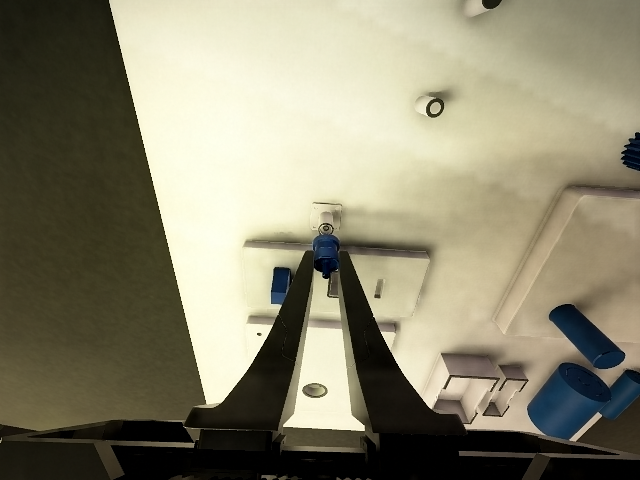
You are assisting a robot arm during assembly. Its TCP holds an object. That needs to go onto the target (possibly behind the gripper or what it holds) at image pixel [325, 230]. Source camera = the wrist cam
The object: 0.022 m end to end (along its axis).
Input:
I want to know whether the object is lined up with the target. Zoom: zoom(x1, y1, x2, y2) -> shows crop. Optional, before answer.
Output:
zoom(280, 200, 380, 300)
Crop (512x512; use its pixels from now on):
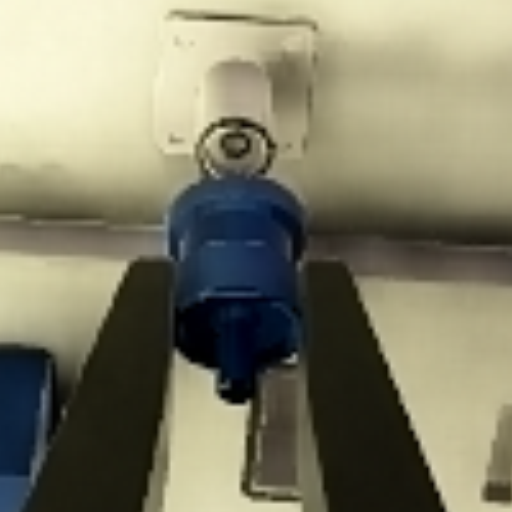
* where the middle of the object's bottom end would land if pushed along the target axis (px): x=235, y=172
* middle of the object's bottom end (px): x=236, y=220
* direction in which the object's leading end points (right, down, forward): [0.01, -0.72, 0.69]
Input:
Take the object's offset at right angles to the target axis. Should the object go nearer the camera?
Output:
Yes
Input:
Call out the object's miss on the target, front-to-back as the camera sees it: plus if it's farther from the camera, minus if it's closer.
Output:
+2 mm
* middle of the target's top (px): x=235, y=154
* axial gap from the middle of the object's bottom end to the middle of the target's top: 10 mm
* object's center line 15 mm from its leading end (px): x=236, y=336
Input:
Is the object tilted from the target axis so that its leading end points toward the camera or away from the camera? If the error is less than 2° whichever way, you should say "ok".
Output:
toward
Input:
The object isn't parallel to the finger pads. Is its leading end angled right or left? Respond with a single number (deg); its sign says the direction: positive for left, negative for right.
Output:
0.6
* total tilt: 15.9°
